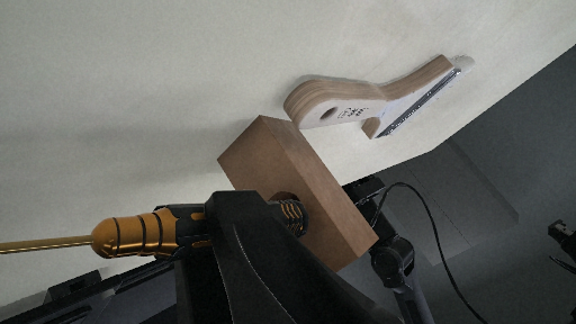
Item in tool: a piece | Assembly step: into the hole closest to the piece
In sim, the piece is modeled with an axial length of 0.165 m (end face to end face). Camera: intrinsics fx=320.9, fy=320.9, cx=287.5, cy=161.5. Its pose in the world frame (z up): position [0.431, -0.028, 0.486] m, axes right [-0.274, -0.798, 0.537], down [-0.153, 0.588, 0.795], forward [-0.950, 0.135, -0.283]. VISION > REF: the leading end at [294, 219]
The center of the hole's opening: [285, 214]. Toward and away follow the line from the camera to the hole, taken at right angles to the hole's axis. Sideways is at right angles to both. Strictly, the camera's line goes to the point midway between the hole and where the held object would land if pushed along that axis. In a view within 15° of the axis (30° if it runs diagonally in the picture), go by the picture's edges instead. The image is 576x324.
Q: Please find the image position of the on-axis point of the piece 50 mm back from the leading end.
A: [204, 228]
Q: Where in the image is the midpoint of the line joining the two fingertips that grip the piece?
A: [217, 217]
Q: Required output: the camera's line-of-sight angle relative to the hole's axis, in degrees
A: 31 deg
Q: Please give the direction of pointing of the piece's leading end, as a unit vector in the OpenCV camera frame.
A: [0.66, 0.07, 0.75]
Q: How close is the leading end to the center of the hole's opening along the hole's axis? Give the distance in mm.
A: 8.7 mm
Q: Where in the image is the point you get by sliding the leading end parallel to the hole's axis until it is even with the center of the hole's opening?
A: [302, 216]
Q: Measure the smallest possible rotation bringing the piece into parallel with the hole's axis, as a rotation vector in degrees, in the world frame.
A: [3, -11, -7]
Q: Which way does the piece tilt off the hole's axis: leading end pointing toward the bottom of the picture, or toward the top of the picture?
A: Down
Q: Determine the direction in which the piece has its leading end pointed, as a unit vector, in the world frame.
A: [-0.90, -0.39, 0.20]
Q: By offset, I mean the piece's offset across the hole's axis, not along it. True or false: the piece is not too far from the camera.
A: True
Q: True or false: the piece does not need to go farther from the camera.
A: False
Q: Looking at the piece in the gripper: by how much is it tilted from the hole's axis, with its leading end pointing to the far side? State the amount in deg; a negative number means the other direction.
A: -10
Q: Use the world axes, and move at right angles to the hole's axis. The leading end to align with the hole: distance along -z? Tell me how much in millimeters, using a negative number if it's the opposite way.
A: 6.4
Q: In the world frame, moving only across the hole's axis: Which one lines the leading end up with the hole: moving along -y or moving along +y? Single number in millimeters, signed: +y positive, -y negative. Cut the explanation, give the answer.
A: 7.3
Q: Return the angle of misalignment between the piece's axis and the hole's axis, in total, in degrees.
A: 14 deg
